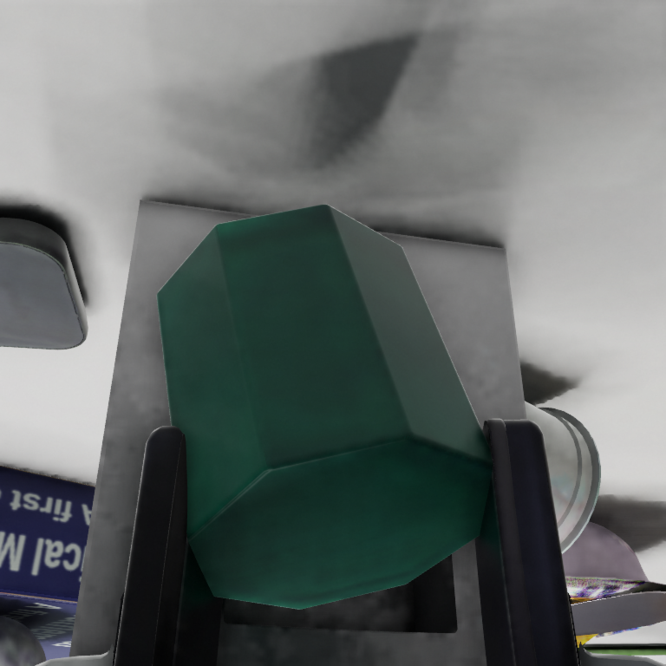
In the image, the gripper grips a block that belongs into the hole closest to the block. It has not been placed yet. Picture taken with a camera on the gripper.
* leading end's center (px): [323, 475]
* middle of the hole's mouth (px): [342, 502]
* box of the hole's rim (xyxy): [221, 382, 457, 634]
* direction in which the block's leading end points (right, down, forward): [0.06, 0.64, 0.76]
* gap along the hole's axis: 0.0128 m
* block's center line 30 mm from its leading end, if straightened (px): [372, 397]
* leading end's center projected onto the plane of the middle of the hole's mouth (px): [308, 500]
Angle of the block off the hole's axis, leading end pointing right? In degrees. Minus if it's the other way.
15
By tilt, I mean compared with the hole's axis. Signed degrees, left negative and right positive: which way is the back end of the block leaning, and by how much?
-15°
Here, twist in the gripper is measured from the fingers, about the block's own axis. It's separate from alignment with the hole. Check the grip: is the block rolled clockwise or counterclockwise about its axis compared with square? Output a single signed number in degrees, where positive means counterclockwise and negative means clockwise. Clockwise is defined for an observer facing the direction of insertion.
13
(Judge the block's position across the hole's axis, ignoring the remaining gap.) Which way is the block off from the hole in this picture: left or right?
left
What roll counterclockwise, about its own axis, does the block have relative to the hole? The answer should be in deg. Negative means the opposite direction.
12
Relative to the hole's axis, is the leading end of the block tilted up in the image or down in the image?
down
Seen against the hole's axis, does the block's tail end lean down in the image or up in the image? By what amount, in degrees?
up, 11°
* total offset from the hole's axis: 0.0060 m
